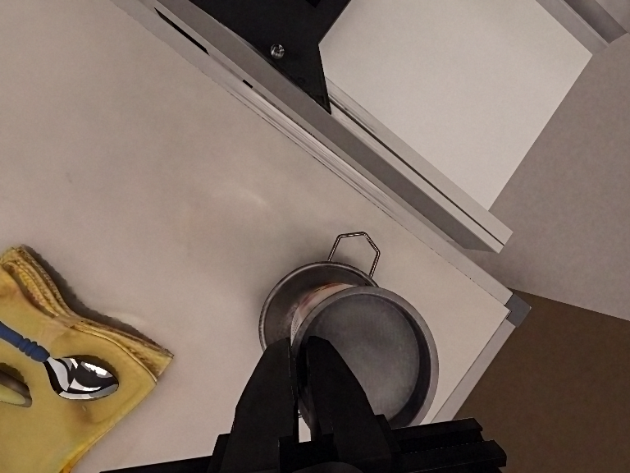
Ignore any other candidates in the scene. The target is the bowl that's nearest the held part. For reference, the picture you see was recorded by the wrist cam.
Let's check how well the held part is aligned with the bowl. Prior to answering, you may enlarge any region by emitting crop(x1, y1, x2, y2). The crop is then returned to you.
crop(200, 190, 440, 430)
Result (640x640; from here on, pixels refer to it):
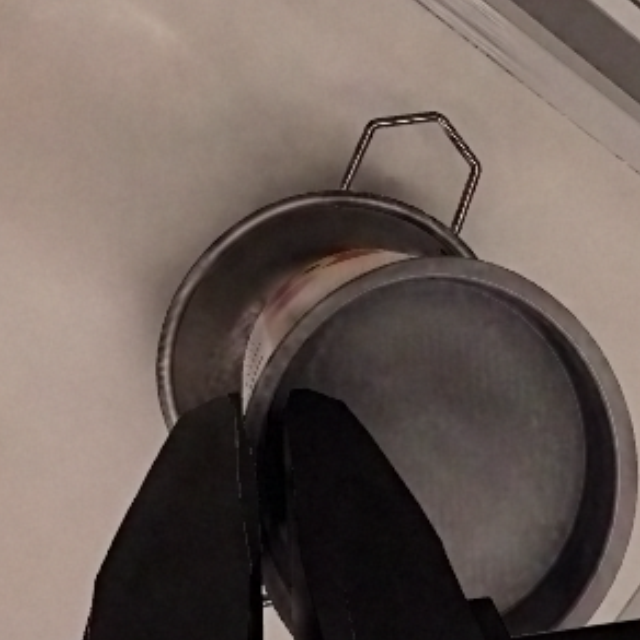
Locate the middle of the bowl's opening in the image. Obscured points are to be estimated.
(337, 366)
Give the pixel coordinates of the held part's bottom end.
(367, 375)
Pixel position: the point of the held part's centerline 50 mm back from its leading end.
(432, 453)
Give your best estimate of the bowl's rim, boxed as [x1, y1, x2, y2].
[172, 208, 493, 526]
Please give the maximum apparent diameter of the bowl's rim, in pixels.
328 px
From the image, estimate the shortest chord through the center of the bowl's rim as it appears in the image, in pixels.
310 px
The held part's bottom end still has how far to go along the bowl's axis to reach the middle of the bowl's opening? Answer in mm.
13.3 mm
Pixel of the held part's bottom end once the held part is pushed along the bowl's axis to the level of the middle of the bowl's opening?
(358, 353)
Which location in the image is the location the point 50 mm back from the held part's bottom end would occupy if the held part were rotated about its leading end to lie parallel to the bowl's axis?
(421, 512)
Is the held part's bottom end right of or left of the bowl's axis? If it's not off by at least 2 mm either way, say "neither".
right
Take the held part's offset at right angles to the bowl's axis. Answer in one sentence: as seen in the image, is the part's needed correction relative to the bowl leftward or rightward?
Its needed correction is leftward.
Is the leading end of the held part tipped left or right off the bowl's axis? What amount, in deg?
left, 6°
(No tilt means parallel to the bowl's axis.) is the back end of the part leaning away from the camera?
no
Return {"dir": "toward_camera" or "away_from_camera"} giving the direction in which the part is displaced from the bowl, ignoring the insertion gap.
{"dir": "toward_camera"}
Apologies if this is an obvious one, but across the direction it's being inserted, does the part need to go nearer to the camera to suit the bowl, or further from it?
further
